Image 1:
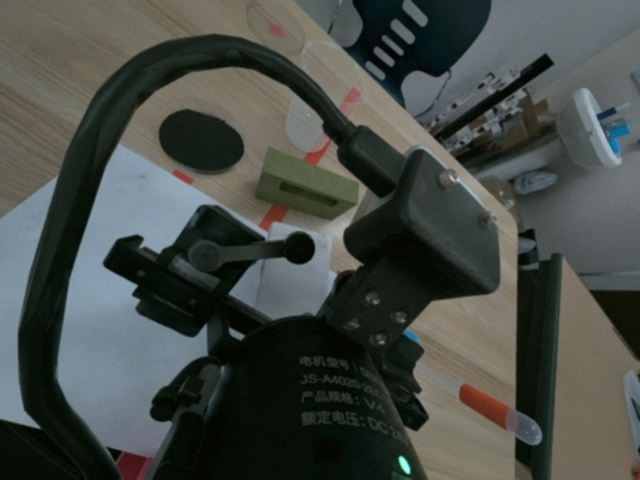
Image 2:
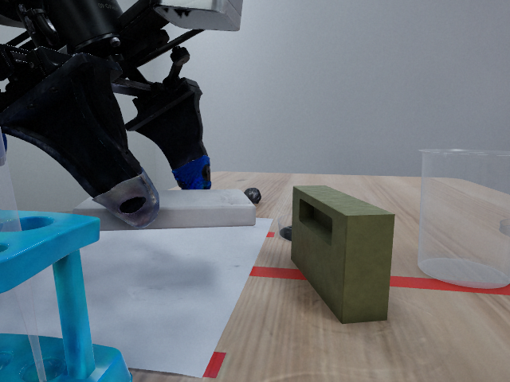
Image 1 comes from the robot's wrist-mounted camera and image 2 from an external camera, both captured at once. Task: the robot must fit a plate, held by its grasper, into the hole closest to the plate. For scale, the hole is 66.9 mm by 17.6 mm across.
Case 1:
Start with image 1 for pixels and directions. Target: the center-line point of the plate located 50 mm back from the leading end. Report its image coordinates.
(294, 281)
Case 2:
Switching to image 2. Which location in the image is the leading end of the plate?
(248, 205)
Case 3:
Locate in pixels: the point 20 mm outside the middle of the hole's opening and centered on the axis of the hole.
(285, 220)
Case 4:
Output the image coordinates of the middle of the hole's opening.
(313, 219)
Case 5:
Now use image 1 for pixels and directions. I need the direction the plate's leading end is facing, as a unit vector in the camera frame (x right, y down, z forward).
[0.11, -0.95, 0.29]
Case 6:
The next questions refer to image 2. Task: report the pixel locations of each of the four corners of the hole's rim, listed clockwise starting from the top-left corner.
(299, 197), (332, 218), (331, 247), (298, 220)
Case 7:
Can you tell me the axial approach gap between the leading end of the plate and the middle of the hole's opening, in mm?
44.3 mm
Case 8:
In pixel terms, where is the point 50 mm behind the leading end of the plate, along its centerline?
(172, 207)
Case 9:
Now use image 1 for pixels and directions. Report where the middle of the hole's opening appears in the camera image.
(309, 195)
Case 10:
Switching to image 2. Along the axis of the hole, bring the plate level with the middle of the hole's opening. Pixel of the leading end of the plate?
(311, 203)
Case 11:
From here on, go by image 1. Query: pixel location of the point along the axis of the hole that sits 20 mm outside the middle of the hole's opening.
(307, 212)
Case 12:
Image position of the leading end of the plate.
(302, 229)
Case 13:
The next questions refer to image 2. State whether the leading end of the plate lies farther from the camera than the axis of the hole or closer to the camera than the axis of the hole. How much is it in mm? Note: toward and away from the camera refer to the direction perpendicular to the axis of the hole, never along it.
Farther, 2.6 mm
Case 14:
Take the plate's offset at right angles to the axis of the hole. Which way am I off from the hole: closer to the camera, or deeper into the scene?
Deeper into the scene.
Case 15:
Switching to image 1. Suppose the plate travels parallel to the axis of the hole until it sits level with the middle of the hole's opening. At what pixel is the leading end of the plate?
(308, 190)
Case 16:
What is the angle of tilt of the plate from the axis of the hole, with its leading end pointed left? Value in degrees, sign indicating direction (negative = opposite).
0
